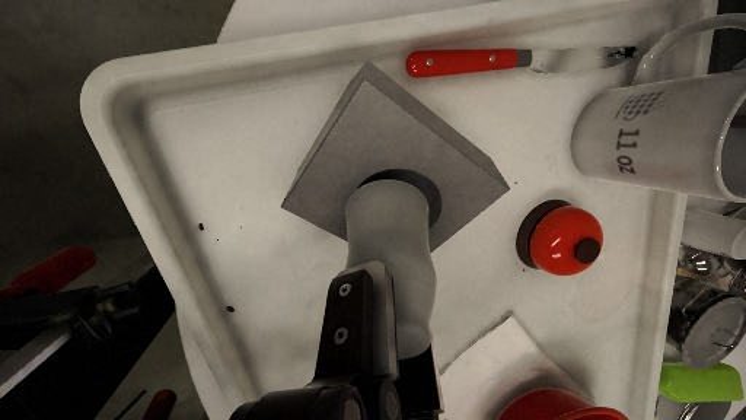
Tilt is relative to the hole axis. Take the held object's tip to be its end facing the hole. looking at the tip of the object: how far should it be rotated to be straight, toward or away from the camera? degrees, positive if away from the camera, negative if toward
+4°

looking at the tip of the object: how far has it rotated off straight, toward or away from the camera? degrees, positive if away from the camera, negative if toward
-4°

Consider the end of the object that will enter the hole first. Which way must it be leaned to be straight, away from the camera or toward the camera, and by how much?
Away from the camera, 4°

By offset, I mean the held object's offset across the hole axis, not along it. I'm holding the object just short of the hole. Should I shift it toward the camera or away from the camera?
I should shift it toward the camera.

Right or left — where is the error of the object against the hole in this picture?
Left

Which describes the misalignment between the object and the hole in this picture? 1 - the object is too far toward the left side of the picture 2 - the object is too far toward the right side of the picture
1

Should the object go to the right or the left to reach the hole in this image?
The right
